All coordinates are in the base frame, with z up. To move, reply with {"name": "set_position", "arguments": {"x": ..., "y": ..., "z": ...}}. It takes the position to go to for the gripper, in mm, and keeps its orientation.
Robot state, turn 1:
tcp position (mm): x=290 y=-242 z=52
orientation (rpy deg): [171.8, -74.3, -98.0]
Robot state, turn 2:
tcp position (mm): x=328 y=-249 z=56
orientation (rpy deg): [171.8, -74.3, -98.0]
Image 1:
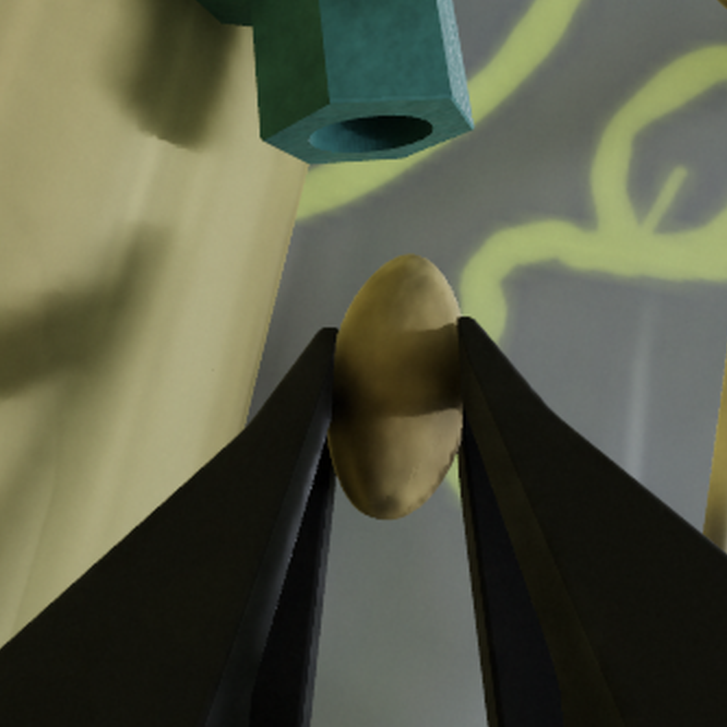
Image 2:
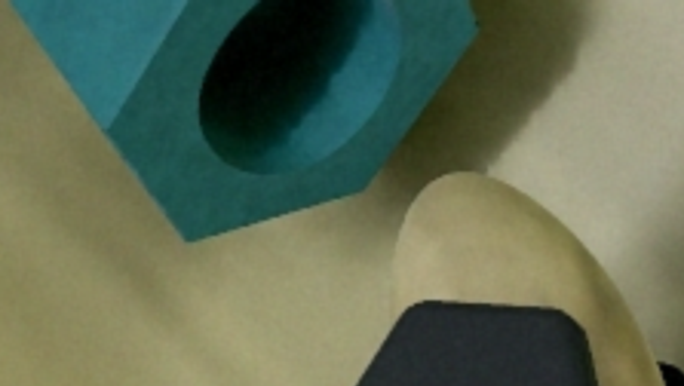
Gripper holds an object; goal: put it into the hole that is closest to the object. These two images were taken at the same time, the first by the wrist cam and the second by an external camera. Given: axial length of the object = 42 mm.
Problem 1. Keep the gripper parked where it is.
{"name": "set_position", "arguments": {"x": 328, "y": -249, "z": 56}}
